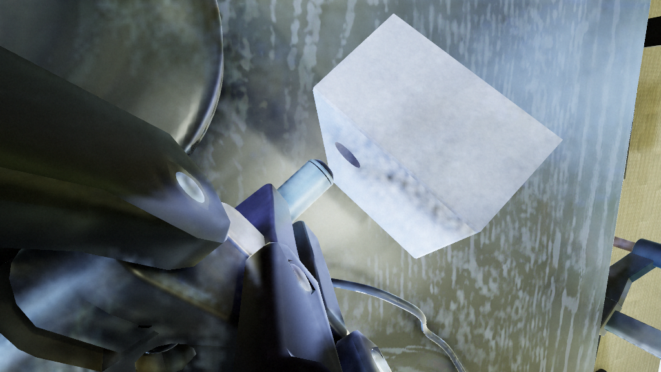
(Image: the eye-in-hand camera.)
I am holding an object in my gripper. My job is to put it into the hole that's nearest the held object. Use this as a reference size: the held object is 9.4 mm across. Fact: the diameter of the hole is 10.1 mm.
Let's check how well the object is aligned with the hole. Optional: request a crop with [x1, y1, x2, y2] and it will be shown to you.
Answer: [270, 110, 380, 220]
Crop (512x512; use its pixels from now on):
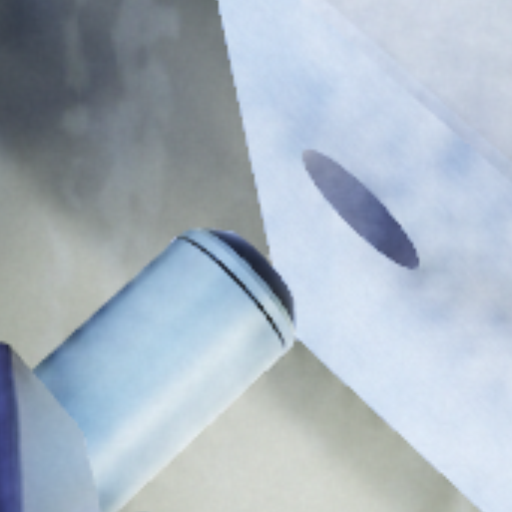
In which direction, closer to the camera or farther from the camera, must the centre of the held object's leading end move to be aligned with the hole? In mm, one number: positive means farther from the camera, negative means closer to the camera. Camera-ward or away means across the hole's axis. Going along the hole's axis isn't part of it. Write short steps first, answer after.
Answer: Leading end at (263, 264), hole at (359, 209)
Gap along the axis ≈ 7.5 mm
Pushed straight in, it lands at (352, 177)
Its miss has a component of 17.2 px closer to the camera
Scale that way ≈ 4.03 px/mm
Offset = 17.2 / 4.03 = 4.3 mm
Final answer: 4.3
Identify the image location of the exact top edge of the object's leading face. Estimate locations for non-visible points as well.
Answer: (214, 212)
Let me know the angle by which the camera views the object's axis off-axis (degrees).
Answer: 76
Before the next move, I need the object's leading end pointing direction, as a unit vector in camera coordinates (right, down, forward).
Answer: [0.71, -0.67, 0.21]
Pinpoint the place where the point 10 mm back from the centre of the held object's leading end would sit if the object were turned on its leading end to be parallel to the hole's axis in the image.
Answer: (142, 383)
